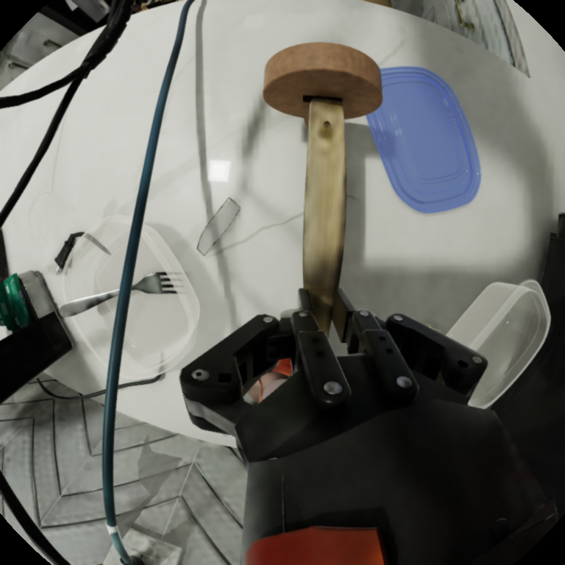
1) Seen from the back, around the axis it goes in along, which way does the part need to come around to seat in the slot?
Counterclockwise
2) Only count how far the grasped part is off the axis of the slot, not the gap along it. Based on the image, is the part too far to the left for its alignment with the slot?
No
